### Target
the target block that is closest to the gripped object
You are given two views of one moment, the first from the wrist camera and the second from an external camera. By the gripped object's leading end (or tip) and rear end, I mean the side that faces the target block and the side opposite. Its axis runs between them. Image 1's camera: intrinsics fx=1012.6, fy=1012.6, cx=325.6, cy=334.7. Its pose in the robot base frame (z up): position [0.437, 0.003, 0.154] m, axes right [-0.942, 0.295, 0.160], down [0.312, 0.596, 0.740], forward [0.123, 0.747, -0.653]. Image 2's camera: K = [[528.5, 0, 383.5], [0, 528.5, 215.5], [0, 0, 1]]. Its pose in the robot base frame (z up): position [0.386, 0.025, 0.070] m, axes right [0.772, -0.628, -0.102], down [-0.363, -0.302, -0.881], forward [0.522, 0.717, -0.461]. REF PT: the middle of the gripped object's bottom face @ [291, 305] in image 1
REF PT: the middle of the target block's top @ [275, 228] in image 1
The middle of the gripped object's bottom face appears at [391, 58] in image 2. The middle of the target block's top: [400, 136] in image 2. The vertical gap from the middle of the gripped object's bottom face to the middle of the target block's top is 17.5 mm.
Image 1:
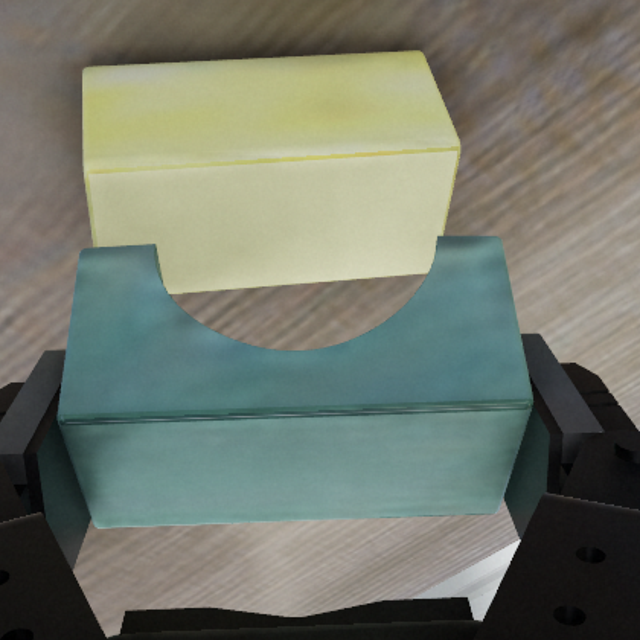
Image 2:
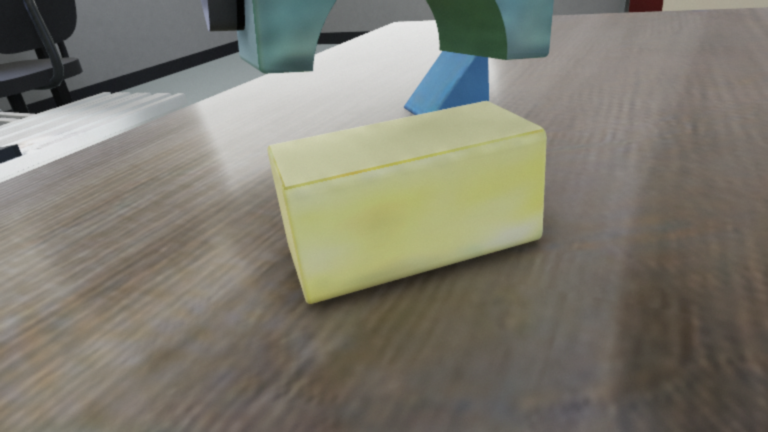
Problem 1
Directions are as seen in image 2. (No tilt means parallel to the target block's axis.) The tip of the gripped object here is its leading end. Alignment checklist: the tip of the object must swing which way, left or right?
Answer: right

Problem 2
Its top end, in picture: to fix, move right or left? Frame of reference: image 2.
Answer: left

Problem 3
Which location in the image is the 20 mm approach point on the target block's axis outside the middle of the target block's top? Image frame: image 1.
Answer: [292, 316]

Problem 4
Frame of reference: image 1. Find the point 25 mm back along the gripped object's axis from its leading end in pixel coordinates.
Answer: [295, 443]

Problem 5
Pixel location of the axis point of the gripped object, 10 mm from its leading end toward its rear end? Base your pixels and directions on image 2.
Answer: [391, 9]

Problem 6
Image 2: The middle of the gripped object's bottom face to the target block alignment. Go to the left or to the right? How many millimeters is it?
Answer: right, 0.3 mm

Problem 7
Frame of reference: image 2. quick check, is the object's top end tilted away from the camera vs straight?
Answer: yes

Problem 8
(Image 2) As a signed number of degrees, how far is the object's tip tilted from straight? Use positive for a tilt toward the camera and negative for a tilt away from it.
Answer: +6°

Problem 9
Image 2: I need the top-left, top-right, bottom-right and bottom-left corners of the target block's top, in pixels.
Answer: [262, 144], [486, 98], [551, 127], [281, 188]

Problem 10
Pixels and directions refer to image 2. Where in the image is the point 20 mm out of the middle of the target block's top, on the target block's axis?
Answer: [392, 46]

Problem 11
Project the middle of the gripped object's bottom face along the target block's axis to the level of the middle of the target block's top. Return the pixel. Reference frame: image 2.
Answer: [399, 136]

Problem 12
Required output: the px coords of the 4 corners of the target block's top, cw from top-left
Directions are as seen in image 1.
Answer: [77, 171], [464, 146], [440, 276], [100, 304]

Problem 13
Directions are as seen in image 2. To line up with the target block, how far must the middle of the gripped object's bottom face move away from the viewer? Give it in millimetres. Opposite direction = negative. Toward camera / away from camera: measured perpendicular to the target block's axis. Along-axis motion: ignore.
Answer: 0.0

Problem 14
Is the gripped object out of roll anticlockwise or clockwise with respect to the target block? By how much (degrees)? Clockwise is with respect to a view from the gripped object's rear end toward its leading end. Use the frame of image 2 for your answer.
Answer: anticlockwise, 3 degrees

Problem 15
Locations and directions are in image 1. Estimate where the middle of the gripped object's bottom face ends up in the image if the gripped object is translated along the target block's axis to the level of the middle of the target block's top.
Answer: [277, 229]

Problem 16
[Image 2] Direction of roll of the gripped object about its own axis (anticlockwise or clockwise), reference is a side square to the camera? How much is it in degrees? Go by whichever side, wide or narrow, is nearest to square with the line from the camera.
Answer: anticlockwise, 22 degrees

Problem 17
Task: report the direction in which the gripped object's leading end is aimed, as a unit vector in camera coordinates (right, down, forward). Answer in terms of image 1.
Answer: [-0.04, -0.79, 0.61]

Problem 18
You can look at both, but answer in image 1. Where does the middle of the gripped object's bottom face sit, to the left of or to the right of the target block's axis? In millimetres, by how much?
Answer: right, 0.3 mm
